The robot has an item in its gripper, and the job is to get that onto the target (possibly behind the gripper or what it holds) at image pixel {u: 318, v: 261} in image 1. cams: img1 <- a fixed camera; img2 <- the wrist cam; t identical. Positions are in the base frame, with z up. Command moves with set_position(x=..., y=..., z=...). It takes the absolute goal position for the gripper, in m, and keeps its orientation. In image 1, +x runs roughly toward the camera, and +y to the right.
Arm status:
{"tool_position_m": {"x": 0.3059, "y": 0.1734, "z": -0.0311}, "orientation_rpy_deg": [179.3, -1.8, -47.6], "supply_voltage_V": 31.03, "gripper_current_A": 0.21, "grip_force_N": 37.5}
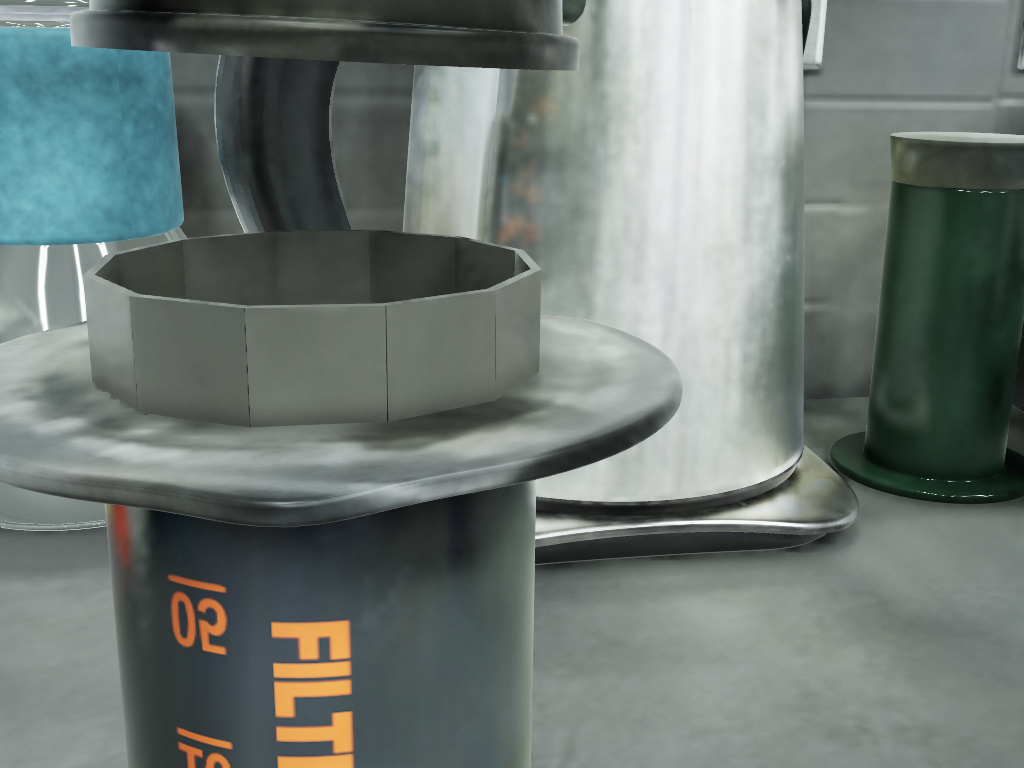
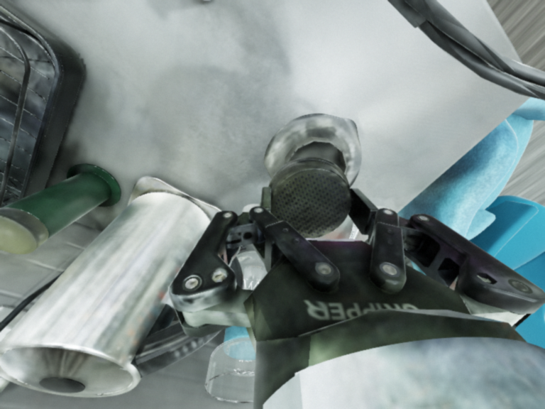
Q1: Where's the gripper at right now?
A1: {"x": 0.3059, "y": 0.1734, "z": -0.0311}

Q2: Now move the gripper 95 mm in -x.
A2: set_position(x=0.2109, y=0.1734, z=-0.0311)

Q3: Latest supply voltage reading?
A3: 31.03 V

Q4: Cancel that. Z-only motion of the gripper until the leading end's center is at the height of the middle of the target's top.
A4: set_position(x=0.3059, y=0.1734, z=-0.0584)
